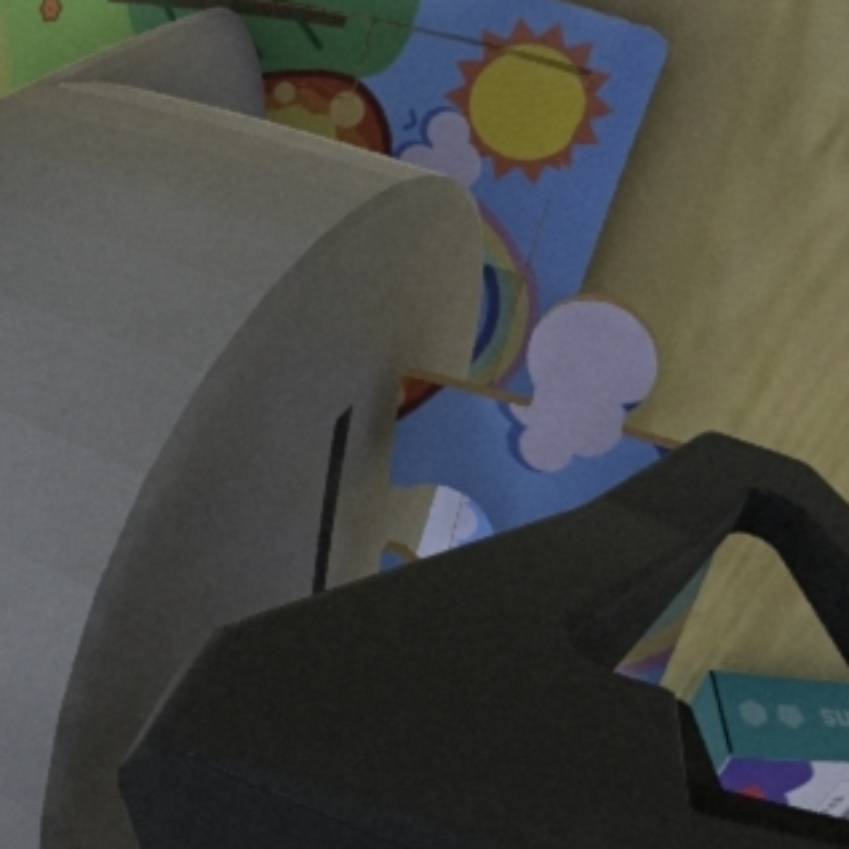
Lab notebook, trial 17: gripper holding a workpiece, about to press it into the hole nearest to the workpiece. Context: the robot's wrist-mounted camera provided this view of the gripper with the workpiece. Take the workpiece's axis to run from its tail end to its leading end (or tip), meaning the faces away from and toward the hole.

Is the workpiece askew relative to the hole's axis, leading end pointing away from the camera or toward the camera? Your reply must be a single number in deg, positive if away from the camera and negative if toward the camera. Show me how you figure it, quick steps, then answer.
If it were straight, the workpiece would be seen about 78° from end-on
It's seen about 78° from end-on
Its tail end leans 78 - 78 = 0°
Final answer: 0
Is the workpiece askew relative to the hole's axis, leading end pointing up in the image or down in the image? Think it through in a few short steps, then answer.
Leading end at (386, 512)
30 mm back along its center line: (605, 573)
If it were straight, that would be at (598, 594)
The difference has a component of 21.7 px up in the image
At about 7.6 px/mm, that's 21.7 / 7.6 = 2.9 mm
Its tail end leans asin(2.9 / 30) = 6° that way, so its leading end points down in the image
Final answer: Down
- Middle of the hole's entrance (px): (312, 646)
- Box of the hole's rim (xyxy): [296, 401, 353, 801]
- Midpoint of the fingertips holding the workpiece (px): (692, 587)
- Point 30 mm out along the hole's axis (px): (521, 728)
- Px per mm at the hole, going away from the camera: 1.8
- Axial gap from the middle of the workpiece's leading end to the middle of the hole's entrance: 3.4 mm
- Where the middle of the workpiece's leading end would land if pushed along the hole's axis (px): (363, 503)
